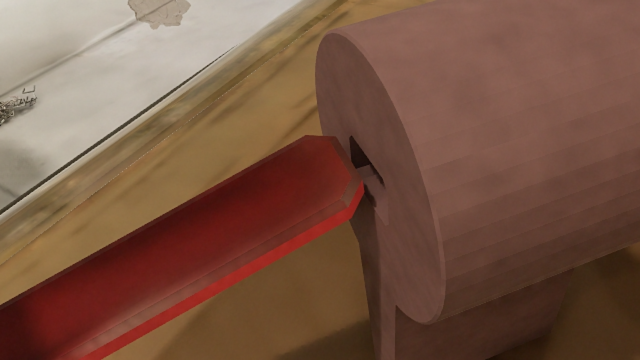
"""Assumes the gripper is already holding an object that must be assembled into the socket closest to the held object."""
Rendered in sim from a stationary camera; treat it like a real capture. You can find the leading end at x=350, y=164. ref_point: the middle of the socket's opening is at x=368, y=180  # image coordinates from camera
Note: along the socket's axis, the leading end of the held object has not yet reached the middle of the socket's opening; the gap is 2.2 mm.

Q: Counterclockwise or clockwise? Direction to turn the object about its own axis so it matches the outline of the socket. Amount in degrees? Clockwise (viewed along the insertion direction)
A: Counterclockwise, 27.4°
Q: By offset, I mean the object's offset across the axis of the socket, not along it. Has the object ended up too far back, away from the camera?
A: Yes
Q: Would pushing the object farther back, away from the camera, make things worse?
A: Yes
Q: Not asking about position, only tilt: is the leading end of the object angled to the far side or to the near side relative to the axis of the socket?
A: Near side
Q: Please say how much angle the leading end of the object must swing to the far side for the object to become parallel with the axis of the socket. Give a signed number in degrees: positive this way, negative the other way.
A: 8.8
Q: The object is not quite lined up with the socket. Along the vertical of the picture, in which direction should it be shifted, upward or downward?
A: Downward
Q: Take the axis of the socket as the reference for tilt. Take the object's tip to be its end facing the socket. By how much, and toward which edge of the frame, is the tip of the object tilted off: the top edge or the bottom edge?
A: 10.4° toward the top edge
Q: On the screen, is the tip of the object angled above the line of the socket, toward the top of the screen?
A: Yes
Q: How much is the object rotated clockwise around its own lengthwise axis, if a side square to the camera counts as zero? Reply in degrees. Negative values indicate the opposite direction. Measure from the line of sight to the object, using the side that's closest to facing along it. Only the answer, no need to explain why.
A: -19.0
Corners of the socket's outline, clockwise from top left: x=348, y=130, x=386, y=184, x=389, y=231, x=352, y=176
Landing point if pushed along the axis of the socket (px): x=359, y=162
